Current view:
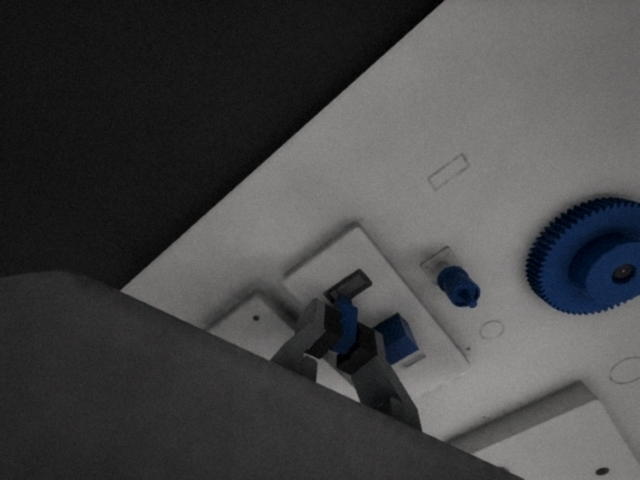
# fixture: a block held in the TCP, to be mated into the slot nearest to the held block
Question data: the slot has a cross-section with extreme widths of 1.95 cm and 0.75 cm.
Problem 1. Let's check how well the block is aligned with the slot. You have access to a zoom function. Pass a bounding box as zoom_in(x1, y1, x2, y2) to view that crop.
zoom_in(280, 260, 400, 380)
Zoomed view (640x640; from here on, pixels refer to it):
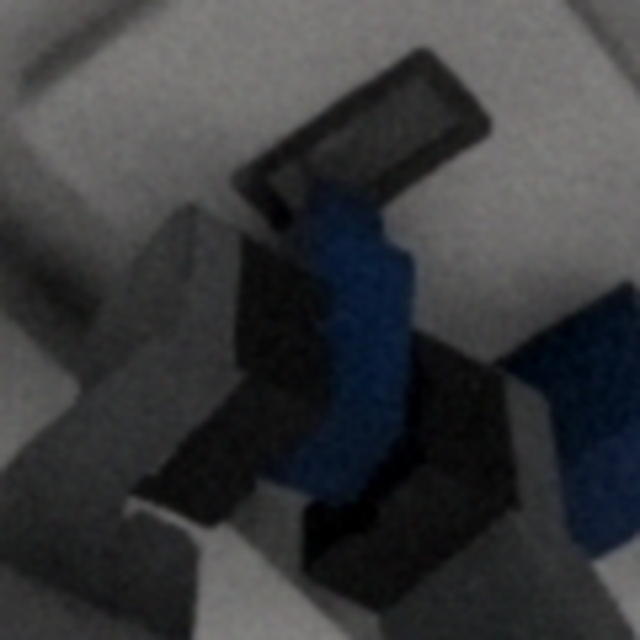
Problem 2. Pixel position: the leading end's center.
(306, 258)
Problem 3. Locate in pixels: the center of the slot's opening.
(362, 153)
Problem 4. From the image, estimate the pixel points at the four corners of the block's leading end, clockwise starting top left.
(318, 173), (379, 198), (294, 338), (235, 316)
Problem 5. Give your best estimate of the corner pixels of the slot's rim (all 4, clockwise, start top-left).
(261, 181), (419, 73), (465, 125), (307, 230)
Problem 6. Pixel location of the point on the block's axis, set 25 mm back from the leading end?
(326, 439)
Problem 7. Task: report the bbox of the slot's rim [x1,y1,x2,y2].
[261, 73, 465, 230]
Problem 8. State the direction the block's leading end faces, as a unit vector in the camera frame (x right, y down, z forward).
[-0.01, -0.38, 0.92]
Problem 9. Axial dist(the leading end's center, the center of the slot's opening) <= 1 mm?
No
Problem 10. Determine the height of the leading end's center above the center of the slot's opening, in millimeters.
3 mm
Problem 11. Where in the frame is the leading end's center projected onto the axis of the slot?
(365, 171)
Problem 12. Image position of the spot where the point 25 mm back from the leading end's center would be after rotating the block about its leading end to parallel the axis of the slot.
(321, 438)
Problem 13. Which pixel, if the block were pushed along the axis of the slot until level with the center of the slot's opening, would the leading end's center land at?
(304, 239)
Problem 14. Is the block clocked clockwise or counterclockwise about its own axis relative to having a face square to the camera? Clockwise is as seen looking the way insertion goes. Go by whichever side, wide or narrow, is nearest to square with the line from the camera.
Clockwise
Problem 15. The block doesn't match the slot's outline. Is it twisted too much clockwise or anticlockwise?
anticlockwise
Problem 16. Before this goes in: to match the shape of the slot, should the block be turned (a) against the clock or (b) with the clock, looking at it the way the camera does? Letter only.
b
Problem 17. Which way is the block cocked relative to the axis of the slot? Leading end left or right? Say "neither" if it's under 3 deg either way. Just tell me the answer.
neither
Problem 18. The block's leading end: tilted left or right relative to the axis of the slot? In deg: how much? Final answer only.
Left, 1 deg
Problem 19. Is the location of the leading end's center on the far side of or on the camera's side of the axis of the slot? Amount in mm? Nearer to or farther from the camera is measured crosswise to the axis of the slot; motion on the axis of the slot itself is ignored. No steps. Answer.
Far side, 9 mm
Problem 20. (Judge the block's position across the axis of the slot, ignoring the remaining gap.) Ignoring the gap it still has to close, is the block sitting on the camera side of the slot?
No
